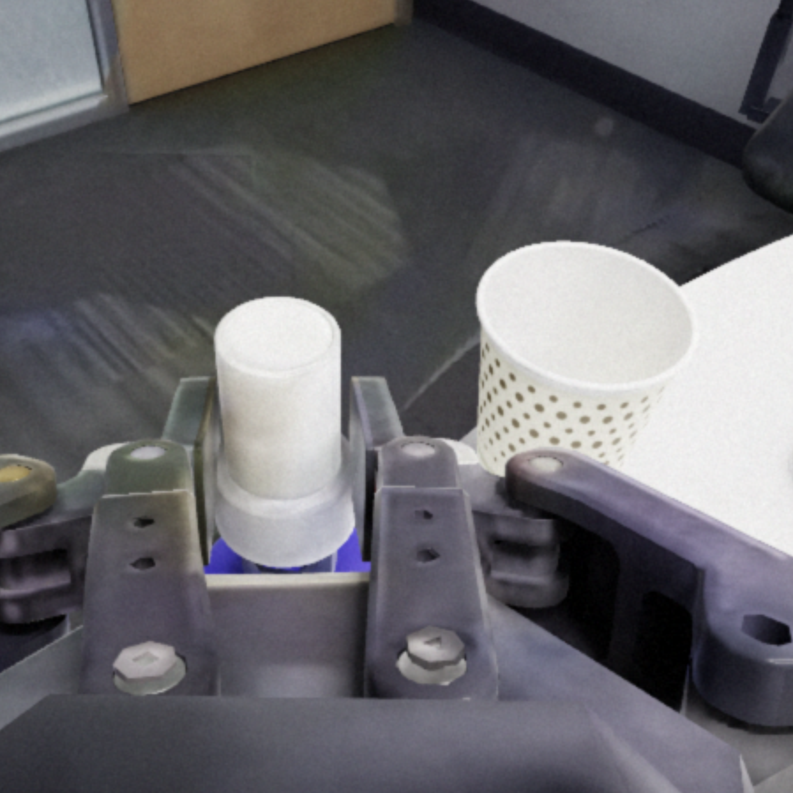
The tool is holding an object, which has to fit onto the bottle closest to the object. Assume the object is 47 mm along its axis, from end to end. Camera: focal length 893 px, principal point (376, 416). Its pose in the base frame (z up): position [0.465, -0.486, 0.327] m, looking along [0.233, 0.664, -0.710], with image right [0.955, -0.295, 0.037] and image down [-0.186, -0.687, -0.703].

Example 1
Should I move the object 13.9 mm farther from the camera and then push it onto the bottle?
Yes. It's already straight, so go ahead.
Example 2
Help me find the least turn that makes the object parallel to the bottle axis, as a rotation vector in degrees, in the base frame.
[1, -1, 0]
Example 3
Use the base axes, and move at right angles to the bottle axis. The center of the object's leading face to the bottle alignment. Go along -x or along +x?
+x
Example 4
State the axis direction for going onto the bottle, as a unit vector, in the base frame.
[0.00, 0.00, -1.00]
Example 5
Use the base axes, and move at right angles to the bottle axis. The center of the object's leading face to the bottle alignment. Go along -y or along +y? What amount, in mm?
+y, 13.6 mm
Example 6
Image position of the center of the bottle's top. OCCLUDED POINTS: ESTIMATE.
(289, 536)
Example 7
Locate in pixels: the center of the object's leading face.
(286, 511)
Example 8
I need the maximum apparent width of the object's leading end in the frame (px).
141 px
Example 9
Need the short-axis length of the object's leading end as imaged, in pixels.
107 px
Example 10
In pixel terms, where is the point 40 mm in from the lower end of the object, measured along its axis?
(280, 363)
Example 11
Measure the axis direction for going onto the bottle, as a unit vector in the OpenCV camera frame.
[-0.04, 0.70, 0.71]
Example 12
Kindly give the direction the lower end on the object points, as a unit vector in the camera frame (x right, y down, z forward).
[-0.04, 0.72, 0.69]
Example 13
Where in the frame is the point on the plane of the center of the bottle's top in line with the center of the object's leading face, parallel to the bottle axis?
(290, 585)
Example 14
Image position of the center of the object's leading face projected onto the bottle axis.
(285, 461)
